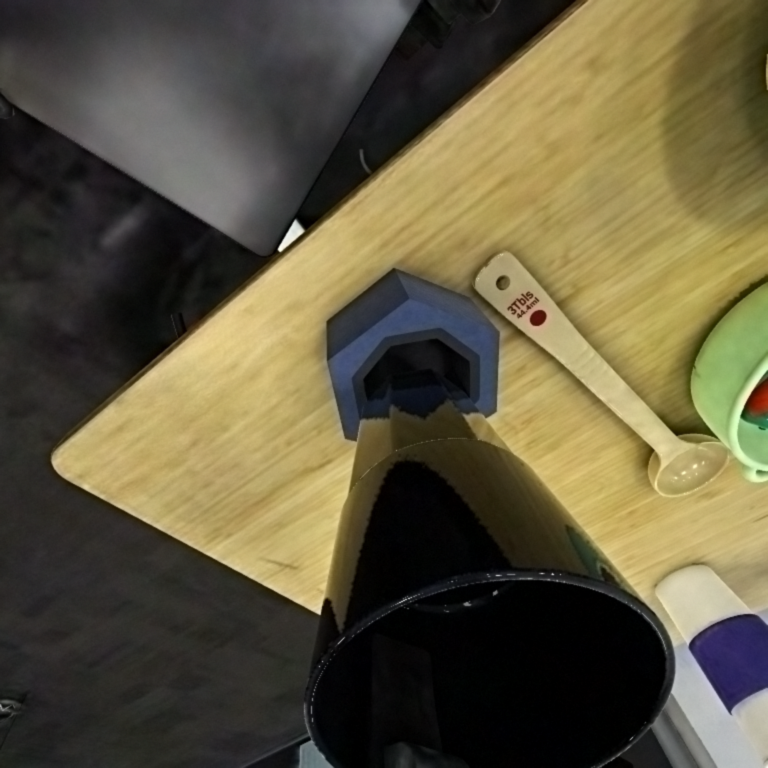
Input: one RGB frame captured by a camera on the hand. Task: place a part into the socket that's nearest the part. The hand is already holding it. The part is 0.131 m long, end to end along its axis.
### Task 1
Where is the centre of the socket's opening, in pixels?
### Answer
(418, 389)
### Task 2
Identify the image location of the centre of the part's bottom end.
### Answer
(415, 417)
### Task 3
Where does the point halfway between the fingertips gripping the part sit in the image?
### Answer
(383, 653)
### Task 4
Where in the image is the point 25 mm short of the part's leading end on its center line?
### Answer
(422, 442)
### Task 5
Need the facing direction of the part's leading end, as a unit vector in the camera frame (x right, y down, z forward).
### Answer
[-0.05, -0.39, 0.92]
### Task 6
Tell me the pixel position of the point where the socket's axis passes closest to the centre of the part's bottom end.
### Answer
(427, 413)
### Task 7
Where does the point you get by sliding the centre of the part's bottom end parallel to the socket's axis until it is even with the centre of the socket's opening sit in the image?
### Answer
(407, 392)
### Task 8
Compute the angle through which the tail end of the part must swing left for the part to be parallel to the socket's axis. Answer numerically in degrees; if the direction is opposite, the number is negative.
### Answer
-1
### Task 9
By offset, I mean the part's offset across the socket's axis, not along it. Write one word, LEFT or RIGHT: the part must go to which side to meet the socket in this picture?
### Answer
RIGHT
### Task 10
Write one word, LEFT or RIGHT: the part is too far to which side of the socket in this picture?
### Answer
LEFT
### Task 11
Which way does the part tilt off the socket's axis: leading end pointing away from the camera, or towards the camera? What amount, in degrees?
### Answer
10° away
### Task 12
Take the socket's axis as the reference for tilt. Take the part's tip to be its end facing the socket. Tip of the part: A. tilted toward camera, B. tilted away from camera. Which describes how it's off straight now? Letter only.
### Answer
B
